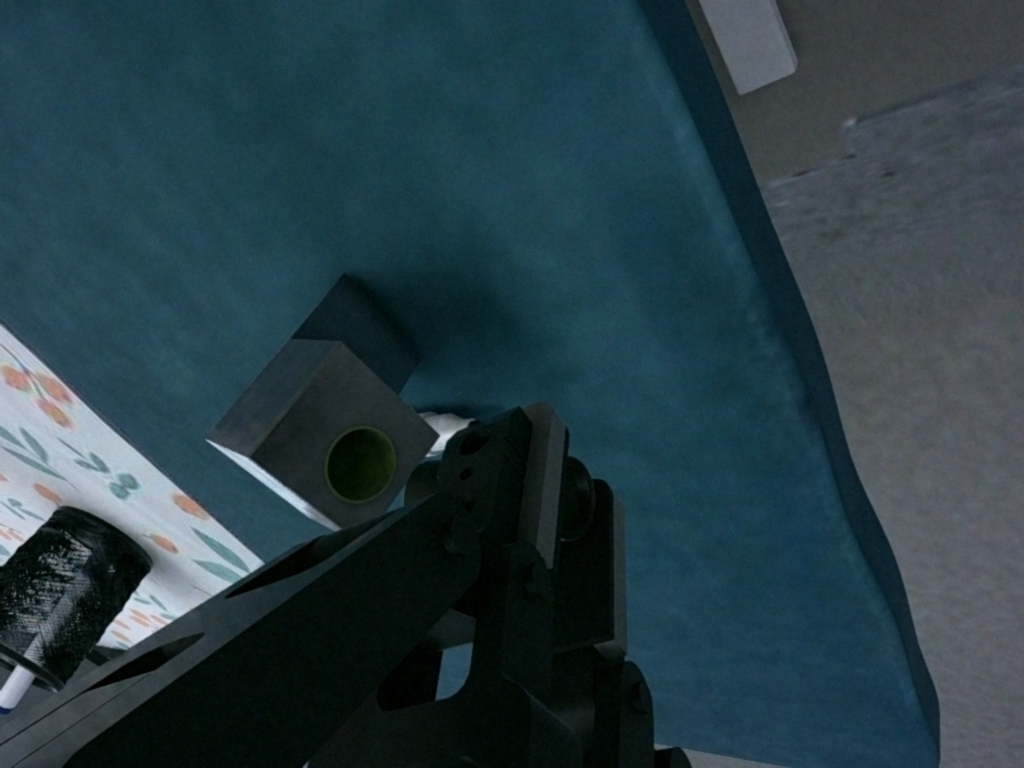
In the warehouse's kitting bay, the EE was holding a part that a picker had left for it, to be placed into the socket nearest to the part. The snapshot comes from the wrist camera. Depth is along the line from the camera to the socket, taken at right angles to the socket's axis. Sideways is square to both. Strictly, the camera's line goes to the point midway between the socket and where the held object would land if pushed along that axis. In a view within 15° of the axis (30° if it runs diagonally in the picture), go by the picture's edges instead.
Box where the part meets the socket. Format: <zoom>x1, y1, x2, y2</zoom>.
<zoom>340, 320, 710, 690</zoom>
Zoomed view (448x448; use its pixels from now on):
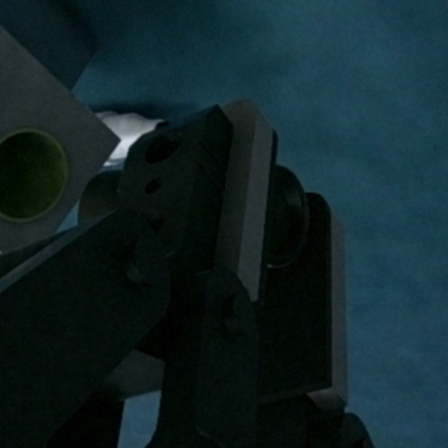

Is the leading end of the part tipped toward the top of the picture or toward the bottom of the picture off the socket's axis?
down

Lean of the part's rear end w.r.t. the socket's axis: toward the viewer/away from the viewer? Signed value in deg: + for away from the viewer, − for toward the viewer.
6

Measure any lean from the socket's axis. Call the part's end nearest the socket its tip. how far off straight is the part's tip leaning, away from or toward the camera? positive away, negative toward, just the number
-6°

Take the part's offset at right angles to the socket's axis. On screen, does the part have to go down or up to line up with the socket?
Up

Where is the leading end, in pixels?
(112, 216)

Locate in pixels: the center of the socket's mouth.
(26, 175)

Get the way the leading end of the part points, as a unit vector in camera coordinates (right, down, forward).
[-0.75, 0.11, 0.66]

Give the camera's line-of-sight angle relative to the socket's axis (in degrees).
28

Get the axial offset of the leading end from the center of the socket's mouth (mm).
36.1
